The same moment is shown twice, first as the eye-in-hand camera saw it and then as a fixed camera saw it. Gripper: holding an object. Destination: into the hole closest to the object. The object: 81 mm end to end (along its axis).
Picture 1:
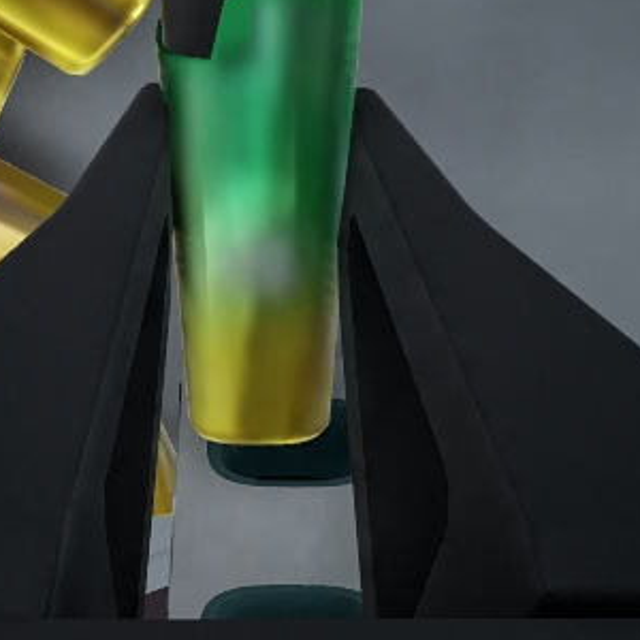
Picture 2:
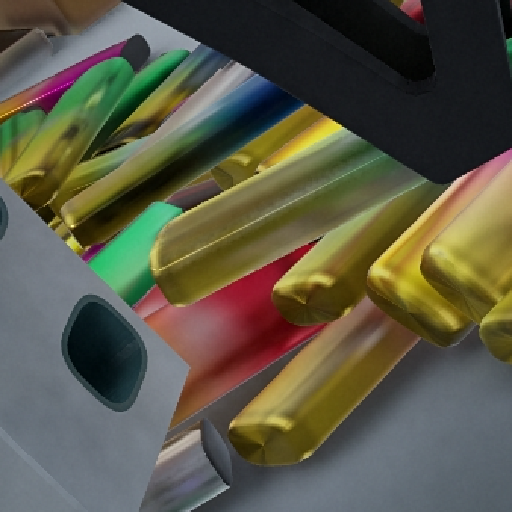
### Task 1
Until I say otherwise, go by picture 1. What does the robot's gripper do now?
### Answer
Tilt the object's tail end 12° closer to the camera, pivoting on its leading end. Move the object 5 mm right and 3 mm farther from the camera. Then guide it straight in.
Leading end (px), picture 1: (259,420)
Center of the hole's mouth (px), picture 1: (293,440)
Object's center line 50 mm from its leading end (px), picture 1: (258,174)
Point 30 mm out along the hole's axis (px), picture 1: (301,362)
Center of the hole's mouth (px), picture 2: (105,351)
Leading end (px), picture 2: (166,268)
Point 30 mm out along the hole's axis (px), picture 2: (244,233)
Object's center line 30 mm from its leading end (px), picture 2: (333,180)
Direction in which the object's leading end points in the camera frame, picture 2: [-0.85, 0.44, 0.27]
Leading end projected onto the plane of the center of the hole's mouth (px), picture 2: (101,325)
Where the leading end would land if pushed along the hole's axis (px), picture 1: (258,455)

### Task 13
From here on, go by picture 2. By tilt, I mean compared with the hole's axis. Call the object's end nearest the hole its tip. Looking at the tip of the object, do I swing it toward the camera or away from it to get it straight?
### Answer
Away

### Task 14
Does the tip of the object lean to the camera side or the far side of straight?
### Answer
It leans to the camera side, by 3°.
